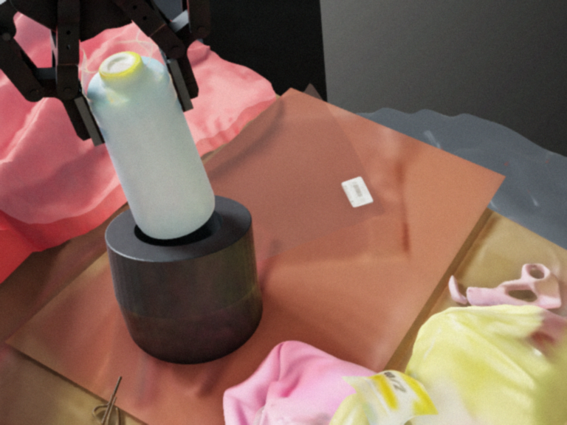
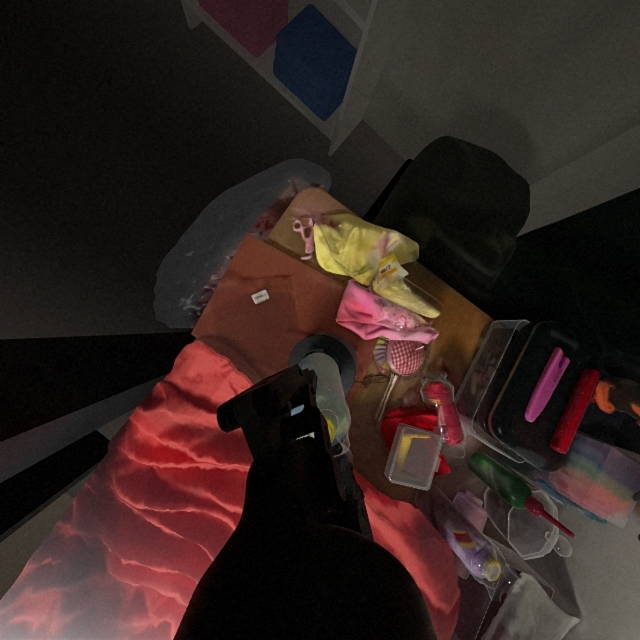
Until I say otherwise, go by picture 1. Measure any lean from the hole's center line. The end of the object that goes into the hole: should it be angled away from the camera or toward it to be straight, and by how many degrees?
Toward the camera, 14°
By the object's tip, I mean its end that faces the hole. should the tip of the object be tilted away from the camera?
no
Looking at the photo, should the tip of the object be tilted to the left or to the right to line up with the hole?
To the left.
